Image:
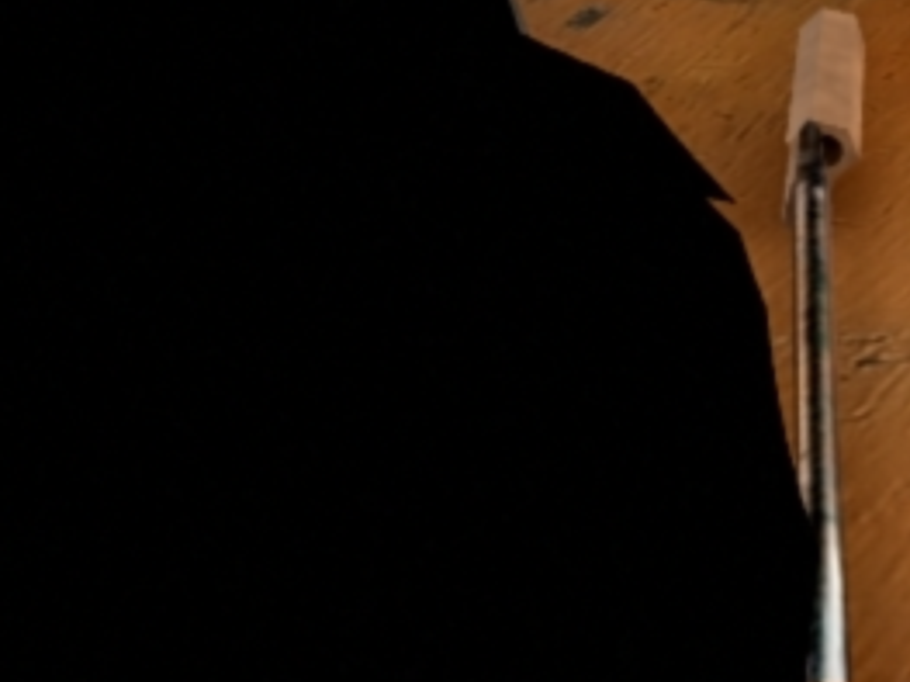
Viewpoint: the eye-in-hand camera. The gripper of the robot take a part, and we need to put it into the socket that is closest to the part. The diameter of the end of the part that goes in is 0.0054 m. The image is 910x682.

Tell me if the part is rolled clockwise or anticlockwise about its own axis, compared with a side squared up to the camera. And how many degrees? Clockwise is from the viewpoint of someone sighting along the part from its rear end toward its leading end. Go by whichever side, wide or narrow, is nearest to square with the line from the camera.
Hard to tell from this view: probably between 3° clockwise and 26° anticlockwise. I'd look again from closer, or from another side.
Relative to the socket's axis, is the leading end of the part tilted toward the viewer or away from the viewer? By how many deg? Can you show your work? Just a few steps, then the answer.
If it were straight, the part would be seen about 33° from end-on
It's seen about 34° from end-on
Its rear end leans 34 - 33 = 1° away from the viewer, so its leading end points toward the viewer
Answer: toward, 1°
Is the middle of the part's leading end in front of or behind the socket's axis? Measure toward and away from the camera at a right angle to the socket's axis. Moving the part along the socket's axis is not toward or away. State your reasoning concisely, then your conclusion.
Leading end at [809, 121], socket at [823, 150]
Gap along the axis ≈ 3.3 mm
Pushed straight in, it lands at [811, 110]
Its miss has a component of 39.4 px toward the viewer
Scale that way ≈ 5.38 px/mm
Offset = 39.4 / 5.38 = 7.3 mm
Answer: in front
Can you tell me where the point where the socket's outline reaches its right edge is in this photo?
[843, 152]
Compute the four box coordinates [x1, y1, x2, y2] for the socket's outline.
[802, 133, 843, 167]
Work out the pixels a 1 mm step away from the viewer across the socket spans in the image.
5.3
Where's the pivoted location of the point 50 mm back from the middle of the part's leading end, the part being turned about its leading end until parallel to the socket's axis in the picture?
[789, 339]
